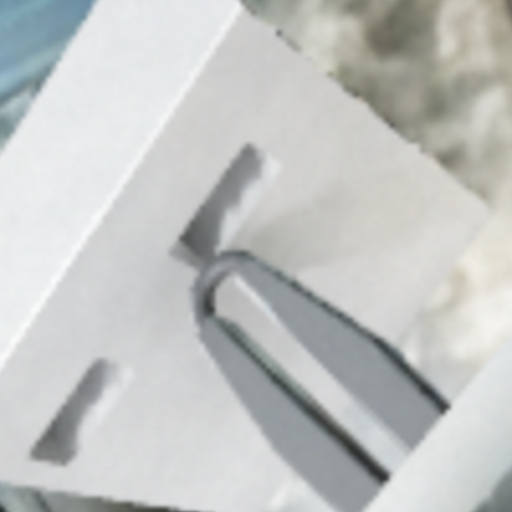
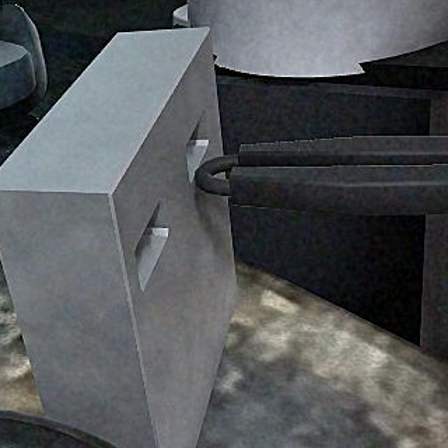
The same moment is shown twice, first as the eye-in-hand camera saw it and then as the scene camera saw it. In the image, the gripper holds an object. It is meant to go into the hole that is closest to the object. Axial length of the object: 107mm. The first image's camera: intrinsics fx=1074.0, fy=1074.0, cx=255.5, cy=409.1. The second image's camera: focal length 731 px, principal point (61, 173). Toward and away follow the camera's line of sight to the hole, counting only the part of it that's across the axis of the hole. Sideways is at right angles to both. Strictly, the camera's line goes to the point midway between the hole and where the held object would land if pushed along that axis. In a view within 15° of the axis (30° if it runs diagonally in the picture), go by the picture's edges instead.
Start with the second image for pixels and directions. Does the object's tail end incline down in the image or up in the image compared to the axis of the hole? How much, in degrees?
Up, 1°
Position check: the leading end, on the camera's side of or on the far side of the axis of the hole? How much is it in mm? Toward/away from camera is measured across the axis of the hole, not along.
Camera's side, 7 mm
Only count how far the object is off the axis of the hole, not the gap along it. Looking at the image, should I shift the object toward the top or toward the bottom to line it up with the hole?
Shift it toward the top of the image.
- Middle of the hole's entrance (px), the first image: (225, 210)
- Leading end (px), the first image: (202, 269)
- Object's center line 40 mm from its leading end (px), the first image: (358, 423)
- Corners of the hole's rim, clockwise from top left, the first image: (245, 140), (283, 165), (206, 273), (165, 255)
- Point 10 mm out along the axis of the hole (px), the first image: (262, 243)
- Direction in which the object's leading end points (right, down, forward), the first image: [-0.57, -0.61, 0.56]
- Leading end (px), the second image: (194, 174)
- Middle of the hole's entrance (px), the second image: (197, 145)
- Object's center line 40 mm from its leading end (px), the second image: (379, 174)
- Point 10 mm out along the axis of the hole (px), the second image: (238, 145)
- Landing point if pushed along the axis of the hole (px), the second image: (189, 174)
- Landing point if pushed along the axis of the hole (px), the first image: (199, 265)
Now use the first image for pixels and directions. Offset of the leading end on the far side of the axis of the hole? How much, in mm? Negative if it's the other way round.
4
